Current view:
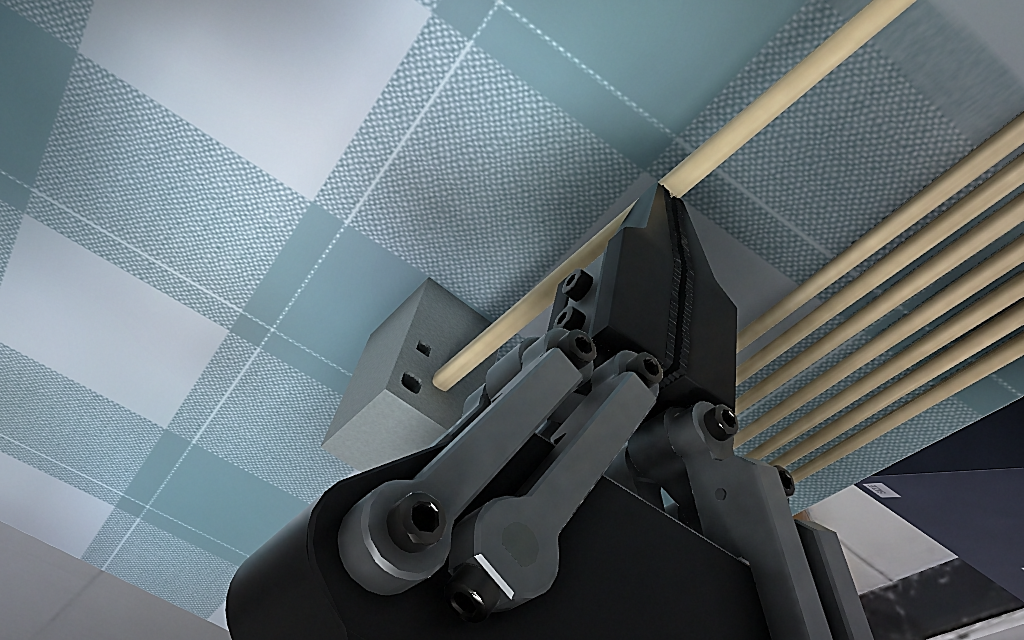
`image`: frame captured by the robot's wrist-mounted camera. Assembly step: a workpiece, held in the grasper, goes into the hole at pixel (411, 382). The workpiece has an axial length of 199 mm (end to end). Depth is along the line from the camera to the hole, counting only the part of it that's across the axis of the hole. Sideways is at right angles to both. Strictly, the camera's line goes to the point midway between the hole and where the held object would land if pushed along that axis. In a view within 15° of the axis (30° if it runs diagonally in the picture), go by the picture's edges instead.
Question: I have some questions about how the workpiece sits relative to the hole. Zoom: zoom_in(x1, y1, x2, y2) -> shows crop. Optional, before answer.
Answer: zoom_in(370, 250, 530, 410)
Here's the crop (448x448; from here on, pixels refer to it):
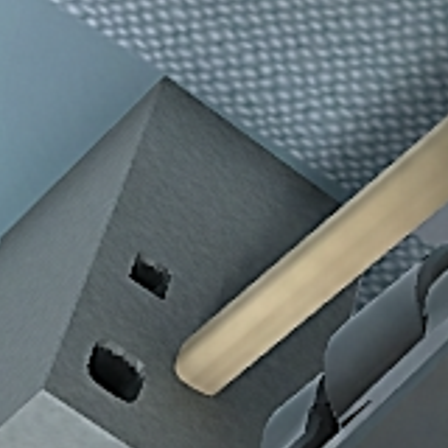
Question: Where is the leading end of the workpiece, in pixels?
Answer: (197, 369)
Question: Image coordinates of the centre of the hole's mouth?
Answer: (116, 370)
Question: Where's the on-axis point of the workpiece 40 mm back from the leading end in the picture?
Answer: (414, 187)
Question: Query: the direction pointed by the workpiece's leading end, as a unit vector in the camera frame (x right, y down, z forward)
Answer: [-0.57, 0.48, 0.66]
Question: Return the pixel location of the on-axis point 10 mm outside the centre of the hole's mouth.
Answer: (171, 322)
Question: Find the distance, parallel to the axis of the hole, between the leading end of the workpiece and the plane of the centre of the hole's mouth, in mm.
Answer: 1.4 mm
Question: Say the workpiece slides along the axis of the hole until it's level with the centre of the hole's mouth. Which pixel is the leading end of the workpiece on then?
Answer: (190, 375)
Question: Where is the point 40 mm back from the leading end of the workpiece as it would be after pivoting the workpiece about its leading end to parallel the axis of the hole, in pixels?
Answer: (436, 167)
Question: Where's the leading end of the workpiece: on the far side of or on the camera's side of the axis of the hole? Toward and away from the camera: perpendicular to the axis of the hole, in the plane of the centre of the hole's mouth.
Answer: far side
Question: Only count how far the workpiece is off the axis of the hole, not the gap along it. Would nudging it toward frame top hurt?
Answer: No
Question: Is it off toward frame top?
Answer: No
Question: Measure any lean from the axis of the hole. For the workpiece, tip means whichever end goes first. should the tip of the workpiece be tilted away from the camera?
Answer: no
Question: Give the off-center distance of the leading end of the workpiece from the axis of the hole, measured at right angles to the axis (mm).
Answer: 9.8 mm
